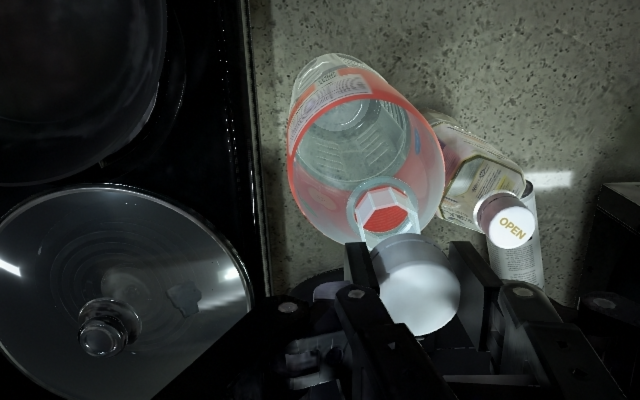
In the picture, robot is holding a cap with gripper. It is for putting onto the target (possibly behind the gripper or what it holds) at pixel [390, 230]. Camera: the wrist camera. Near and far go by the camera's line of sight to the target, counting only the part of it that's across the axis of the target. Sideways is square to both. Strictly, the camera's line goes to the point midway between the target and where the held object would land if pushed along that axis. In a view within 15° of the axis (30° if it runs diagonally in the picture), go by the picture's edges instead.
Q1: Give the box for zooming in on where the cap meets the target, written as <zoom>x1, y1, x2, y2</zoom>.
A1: <zoom>280, 130, 460, 310</zoom>
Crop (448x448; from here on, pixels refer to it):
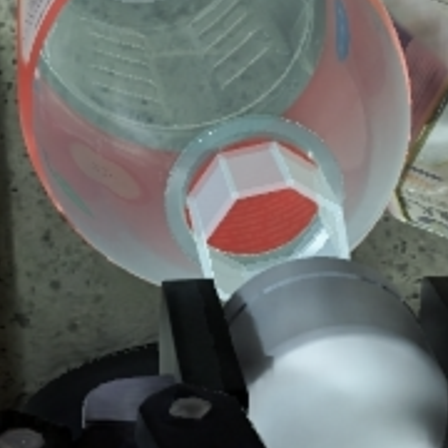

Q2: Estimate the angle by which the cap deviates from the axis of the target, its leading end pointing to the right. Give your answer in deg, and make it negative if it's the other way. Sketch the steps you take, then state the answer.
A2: Leading end at [311, 347]
20 mm back along its center line: [342, 427]
If it were straight, that would be at [342, 425]
The difference has a component of 0.8 px to the left
At about 7.56 px/mm, that's 0.8 / 7.56 = 0.1 mm
Its tail end leans asin(0.1 / 20) = 0° that way
=> 0

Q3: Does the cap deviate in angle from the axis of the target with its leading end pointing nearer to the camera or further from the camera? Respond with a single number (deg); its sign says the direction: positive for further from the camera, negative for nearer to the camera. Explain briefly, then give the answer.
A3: Leading end at [311, 347]
20 mm back along its center line: [342, 427]
If it were straight, that would be at [342, 425]
The difference has a component of 1.5 px further from the camera
At about 6.19 px/mm, that's 1.5 / 6.19 = 0.2 mm
Its tail end leans asin(0.2 / 20) = 1° that way, so its leading end points nearer to the camera
=> -1

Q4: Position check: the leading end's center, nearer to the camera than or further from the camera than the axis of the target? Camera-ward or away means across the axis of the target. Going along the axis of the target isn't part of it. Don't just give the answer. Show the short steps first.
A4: Leading end at [311, 347], target at [274, 251]
Gap along the axis ≈ 21.4 mm
Pushed straight on, it lands at [285, 279]
Its miss has a component of 31.0 px further from the camera
Scale that way ≈ 5.32 px/mm
Offset = 31.0 / 5.32 = 5.8 mm
=> Further
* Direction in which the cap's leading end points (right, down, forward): [-0.04, -0.40, 0.92]
